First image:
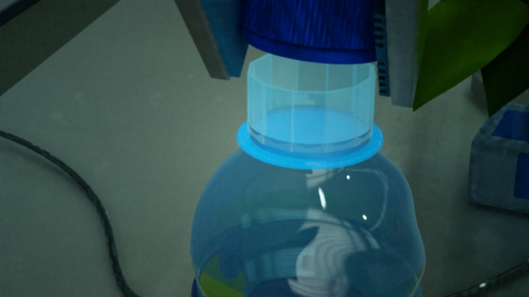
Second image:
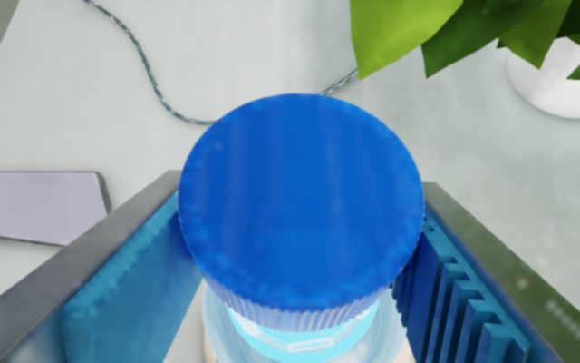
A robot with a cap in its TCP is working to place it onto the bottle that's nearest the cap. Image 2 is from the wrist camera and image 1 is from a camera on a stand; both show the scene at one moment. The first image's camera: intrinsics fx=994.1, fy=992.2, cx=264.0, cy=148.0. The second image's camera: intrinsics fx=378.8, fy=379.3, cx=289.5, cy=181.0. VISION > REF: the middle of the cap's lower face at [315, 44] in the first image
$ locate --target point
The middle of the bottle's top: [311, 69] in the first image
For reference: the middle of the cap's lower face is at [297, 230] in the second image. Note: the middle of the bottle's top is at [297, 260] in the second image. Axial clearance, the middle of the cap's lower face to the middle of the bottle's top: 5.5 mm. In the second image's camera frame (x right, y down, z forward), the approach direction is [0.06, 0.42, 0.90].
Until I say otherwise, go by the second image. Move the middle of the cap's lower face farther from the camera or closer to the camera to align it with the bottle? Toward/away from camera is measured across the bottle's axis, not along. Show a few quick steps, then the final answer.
The second image: bottom at [297, 230], bottle at [297, 260]
The first image: bottom at [315, 44], bottle at [311, 69]
Let g be the gap along the axis, d the offset away from the second image's camera, and s the offset to the right in the second image
s ≈ 0.9 mm
In the second image it looks 6.0 mm out along the axis: 0.23 g + 0.97 d - 0.02 s = 6.0
In the first image it looks 6.9 mm out along the axis: 0.94 g + 0.35 d = 6.9
Solving: g = 5.5 mm, d = 4.9 mm
Final answer: Closer

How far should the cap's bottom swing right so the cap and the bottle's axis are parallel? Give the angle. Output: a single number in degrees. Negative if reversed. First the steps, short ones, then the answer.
Bottom at [297, 230]
20 mm back along its center line: [301, 181]
If it were straight, that would be at [291, 192]
The difference has a component of 11.7 px right
At about 6.14 px/mm, that's 11.7 / 6.14 = 1.9 mm
Its upper end leans asin(1.9 / 20) = 5° that way, so its bottom points left
Final answer: 5

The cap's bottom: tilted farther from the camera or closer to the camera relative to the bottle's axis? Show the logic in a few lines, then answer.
If it were straight, the cap would be seen about 18° from end-on
It's seen about 23° from end-on
Its upper end leans 23 - 18 = 5° farther from the camera, so its bottom points closer to the camera
Final answer: Closer
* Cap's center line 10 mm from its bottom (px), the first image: [319, 9]
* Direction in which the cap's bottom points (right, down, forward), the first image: [-0.10, 0.93, 0.34]
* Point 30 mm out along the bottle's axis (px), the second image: [288, 212]
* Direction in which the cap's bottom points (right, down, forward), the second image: [-0.02, 0.51, 0.86]
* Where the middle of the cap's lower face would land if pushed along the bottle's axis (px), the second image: [298, 238]
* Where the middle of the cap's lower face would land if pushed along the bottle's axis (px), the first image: [314, 63]

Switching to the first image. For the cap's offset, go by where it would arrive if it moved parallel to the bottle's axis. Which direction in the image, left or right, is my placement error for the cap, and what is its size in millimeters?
Right, 1.0 mm

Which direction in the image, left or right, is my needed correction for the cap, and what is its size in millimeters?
Left, 1.0 mm
